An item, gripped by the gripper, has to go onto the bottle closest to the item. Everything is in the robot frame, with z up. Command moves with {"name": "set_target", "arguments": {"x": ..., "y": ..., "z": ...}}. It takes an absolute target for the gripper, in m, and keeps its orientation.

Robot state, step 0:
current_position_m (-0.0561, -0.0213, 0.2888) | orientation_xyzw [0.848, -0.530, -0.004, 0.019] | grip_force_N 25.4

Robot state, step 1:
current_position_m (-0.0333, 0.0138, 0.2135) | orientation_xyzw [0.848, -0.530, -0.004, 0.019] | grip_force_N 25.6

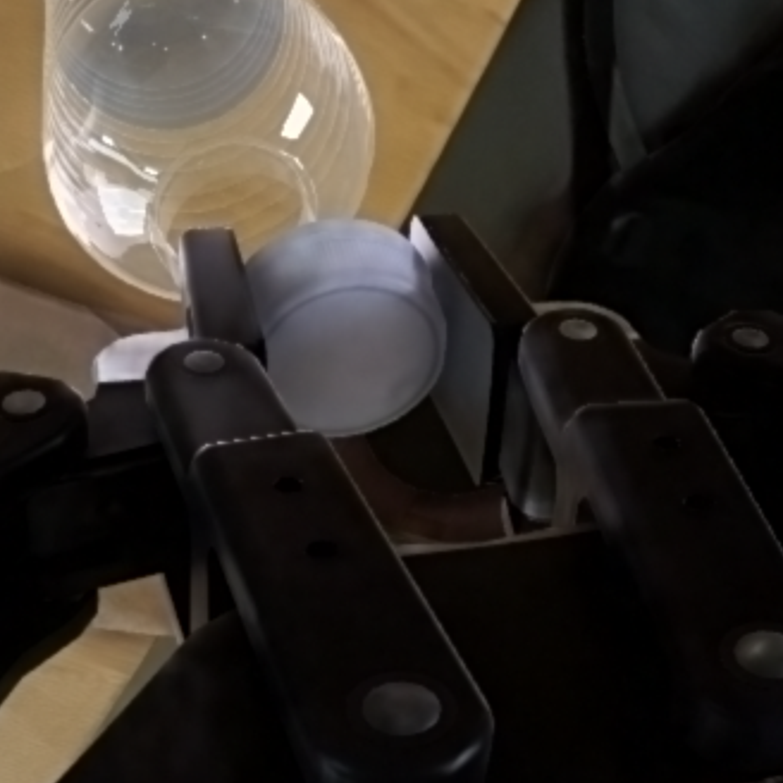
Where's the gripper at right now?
(-0.0333, 0.0138, 0.2135)
